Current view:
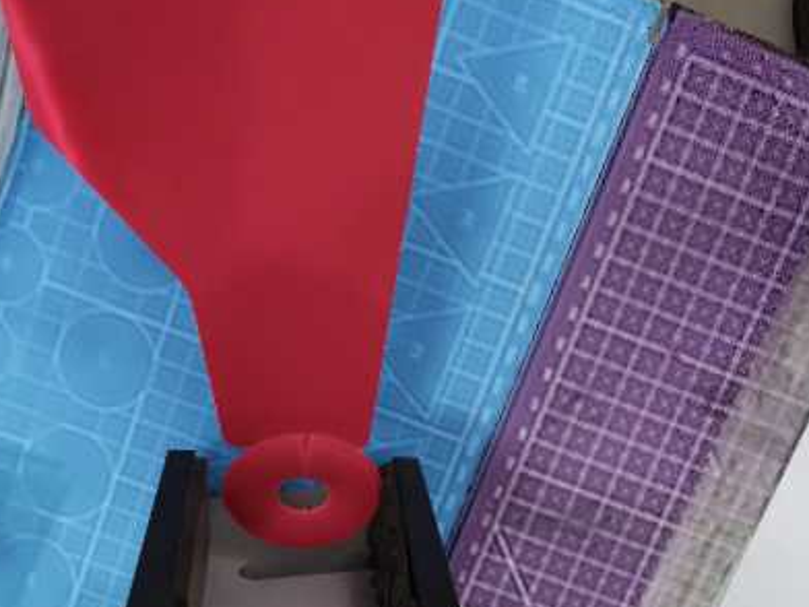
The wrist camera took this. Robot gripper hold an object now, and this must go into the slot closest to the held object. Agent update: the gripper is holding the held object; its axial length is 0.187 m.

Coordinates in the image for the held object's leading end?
(311, 547)
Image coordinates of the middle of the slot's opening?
(314, 565)
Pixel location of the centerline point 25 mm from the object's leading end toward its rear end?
(300, 474)
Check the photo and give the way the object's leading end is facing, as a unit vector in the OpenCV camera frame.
[0.08, 0.76, 0.65]
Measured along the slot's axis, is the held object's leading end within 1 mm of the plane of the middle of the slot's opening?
No
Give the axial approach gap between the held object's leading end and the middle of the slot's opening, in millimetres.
6.5
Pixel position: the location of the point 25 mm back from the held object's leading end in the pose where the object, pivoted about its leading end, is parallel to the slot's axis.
(300, 469)
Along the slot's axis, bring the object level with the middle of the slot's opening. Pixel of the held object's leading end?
(313, 565)
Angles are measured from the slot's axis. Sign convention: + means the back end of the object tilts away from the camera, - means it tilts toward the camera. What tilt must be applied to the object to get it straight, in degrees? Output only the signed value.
+5
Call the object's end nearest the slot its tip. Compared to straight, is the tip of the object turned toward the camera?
No
